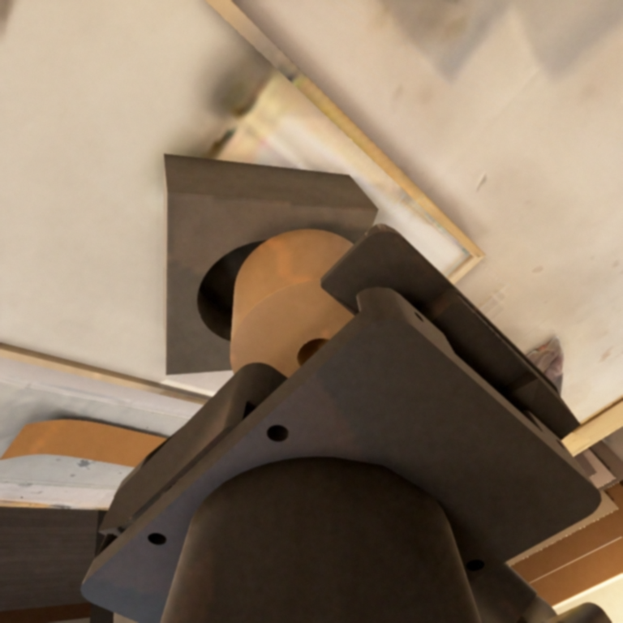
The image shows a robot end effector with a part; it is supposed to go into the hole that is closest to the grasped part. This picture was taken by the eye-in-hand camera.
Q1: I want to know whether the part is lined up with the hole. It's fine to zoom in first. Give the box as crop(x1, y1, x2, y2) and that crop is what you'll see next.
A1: crop(70, 70, 440, 440)
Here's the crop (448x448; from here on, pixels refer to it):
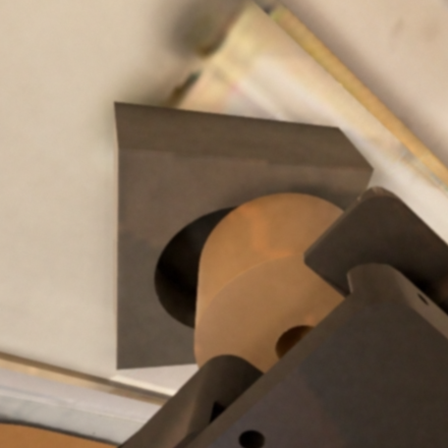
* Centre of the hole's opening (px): (237,275)
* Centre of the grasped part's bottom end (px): (285,272)
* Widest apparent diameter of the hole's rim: 164 px
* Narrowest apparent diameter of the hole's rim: 122 px
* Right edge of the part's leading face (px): (366,246)
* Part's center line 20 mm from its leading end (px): (291,299)
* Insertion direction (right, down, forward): [-0.29, -0.66, 0.70]
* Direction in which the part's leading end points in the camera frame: [-0.13, -0.54, 0.83]
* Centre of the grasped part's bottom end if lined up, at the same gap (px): (244,296)
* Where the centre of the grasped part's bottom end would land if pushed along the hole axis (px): (276,252)
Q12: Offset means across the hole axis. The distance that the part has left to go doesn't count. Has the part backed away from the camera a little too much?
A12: No
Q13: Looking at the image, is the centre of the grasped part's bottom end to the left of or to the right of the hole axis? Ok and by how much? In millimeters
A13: 18.8 mm right
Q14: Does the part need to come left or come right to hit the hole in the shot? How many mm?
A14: Left, 18.8 mm
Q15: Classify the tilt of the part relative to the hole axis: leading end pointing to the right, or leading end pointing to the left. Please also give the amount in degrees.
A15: 7° right
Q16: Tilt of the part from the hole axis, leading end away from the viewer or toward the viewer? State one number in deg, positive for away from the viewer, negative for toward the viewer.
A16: 12
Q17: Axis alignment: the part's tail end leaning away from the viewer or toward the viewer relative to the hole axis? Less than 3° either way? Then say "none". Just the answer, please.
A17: Toward
